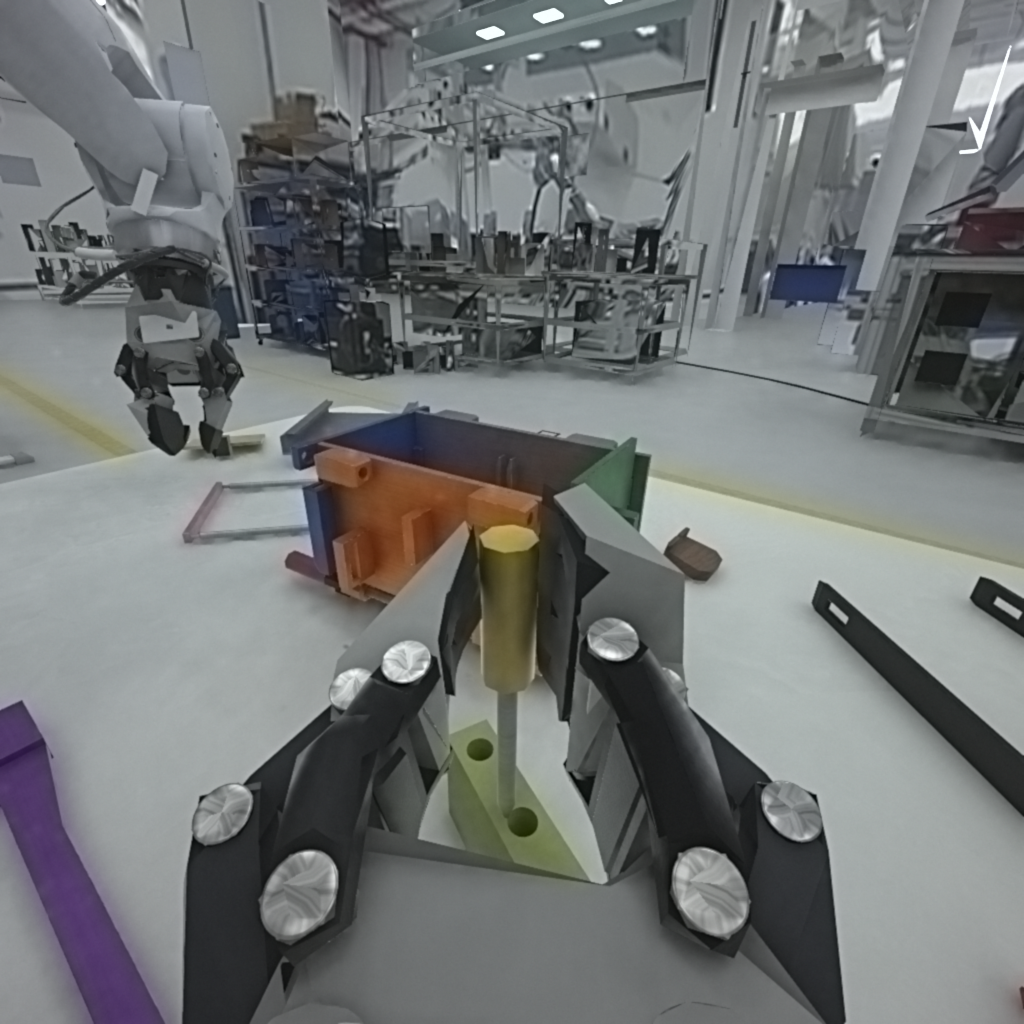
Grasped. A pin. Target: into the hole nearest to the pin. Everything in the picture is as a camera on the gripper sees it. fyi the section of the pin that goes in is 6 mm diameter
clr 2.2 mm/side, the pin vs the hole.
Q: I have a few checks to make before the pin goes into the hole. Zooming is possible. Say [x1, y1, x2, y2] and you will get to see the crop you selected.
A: [450, 770, 570, 890]
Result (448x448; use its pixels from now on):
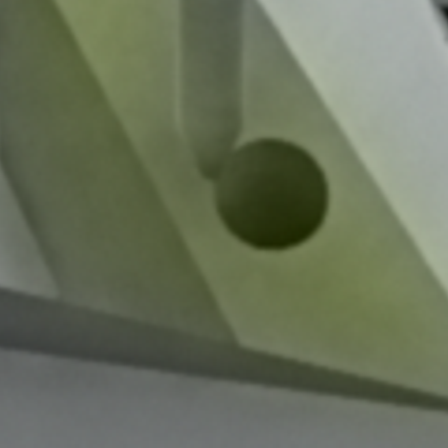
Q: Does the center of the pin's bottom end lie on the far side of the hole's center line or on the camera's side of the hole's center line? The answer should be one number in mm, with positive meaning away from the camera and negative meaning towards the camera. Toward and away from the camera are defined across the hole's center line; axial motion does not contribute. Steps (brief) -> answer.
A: Leading end at [210, 171], hole at [271, 193]
Gap along the axis ≈ 1.5 mm
Pushed straight in, it lands at [209, 181]
Its miss has a component of 7.5 px away from the camera
Scale that way ≈ 10.94 px/mm
Offset = 7.5 / 10.94 = 0.7 mm
Answer: 0.7
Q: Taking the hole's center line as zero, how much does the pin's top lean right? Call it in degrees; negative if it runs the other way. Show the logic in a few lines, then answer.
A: Leading end at [210, 171]
20 mm back along its center line: [211, 14]
If it were straight, that would be at [215, 18]
The difference has a component of 4.0 px left
At about 11.85 px/mm, that's 4.0 / 11.85 = 0.3 mm
Its top leans asin(0.3 / 20) = 1° that way, so its leading end points right
Answer: -1
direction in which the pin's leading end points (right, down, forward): [-0.01, 0.91, 0.42]
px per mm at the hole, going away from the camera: 11.0
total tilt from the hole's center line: 1 degree
